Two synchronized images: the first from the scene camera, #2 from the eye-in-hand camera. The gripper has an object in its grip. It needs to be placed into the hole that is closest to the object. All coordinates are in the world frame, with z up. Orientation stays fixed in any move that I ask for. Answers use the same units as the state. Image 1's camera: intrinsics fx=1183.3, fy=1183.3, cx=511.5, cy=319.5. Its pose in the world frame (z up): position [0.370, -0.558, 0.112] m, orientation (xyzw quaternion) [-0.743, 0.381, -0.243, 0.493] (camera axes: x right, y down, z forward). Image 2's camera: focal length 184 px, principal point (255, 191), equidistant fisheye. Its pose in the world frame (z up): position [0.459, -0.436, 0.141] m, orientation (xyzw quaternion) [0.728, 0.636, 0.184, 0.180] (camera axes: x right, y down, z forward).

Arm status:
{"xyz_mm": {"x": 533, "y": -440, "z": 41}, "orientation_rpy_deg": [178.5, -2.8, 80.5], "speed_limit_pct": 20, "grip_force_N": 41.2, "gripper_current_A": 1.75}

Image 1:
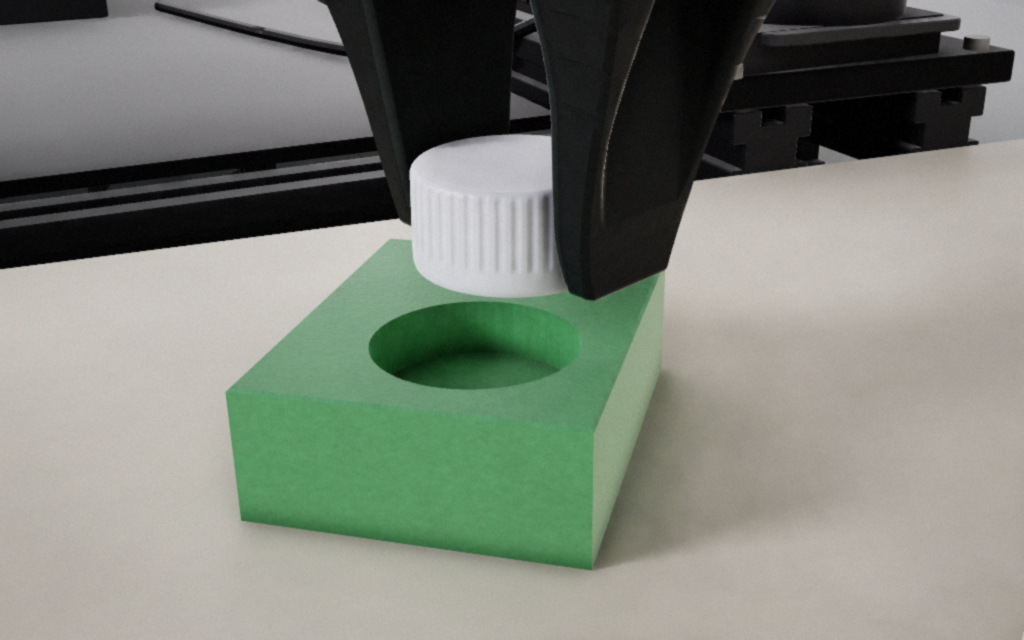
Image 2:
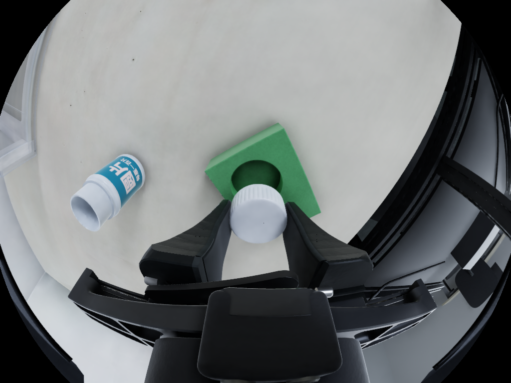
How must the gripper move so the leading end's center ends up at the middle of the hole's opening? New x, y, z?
{"x": 523, "y": -439, "z": 28}
